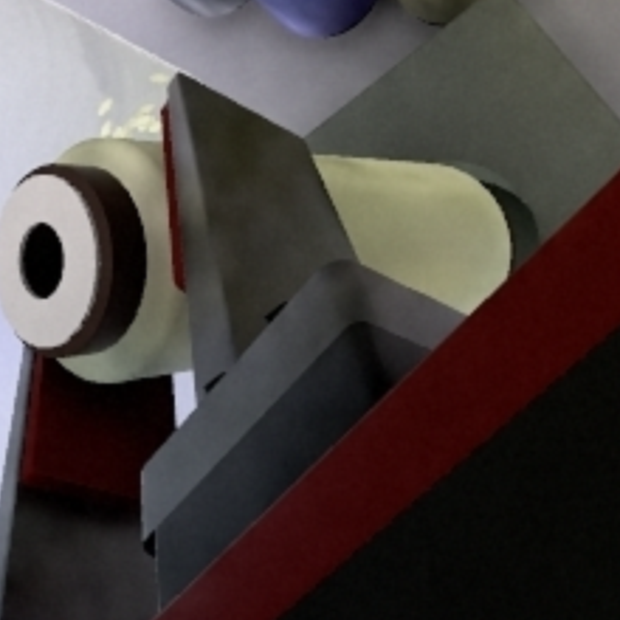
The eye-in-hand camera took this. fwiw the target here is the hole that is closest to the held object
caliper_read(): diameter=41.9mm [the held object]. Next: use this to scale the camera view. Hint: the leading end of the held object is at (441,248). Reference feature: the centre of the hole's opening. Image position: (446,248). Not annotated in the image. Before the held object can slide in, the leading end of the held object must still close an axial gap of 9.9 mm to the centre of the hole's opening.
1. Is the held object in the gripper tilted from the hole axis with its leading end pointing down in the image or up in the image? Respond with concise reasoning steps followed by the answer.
Leading end at (441,248)
50 mm back along its center line: (329,252)
If it were straight, that would be at (396,232)
The difference has a component of 16.7 px down in the image
At about 4.95 px/mm, that's 16.7 / 4.95 = 3.4 mm
Its back end leans asin(3.4 / 50) = 4° that way, so its leading end points up in the image
So: Up
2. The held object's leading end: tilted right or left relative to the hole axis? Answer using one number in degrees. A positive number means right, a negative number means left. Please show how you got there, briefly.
Leading end at (441,248)
50 mm back along its center line: (329,252)
If it were straight, that would be at (396,232)
The difference has a component of 70.7 px left
At about 4.82 px/mm, that's 70.7 / 4.82 = 14.7 mm
Its back end leans asin(14.7 / 50) = 17° that way, so its leading end points right
So: 17
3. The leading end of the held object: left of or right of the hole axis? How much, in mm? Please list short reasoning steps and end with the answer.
Leading end at (441,248), hole at (446,248)
Gap along the axis ≈ 9.9 mm
Pushed straight in, it lands at (448,250)
Its miss has a component of 1.4 px right
Scale that way ≈ 3.79 px/mm
Offset = 1.4 / 3.79 = 0.4 mm
So: Right, 0.4 mm
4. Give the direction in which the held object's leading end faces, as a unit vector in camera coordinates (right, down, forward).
[0.63, 0.03, 0.77]
